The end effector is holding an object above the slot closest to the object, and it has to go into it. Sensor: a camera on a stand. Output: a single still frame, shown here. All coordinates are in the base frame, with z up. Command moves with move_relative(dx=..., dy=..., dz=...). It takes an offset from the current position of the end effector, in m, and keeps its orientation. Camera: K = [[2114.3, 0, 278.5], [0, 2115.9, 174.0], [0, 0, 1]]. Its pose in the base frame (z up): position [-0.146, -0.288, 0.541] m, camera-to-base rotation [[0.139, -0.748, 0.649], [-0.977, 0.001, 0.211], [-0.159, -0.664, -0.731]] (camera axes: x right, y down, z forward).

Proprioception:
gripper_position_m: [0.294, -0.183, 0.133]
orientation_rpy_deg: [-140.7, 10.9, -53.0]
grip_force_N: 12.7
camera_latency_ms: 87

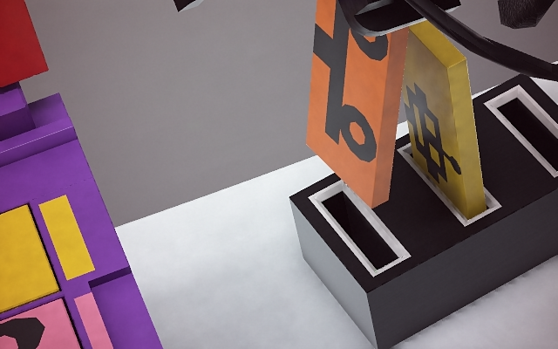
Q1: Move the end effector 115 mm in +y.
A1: move_relative(dx=0.000, dy=0.115, dz=0.000)
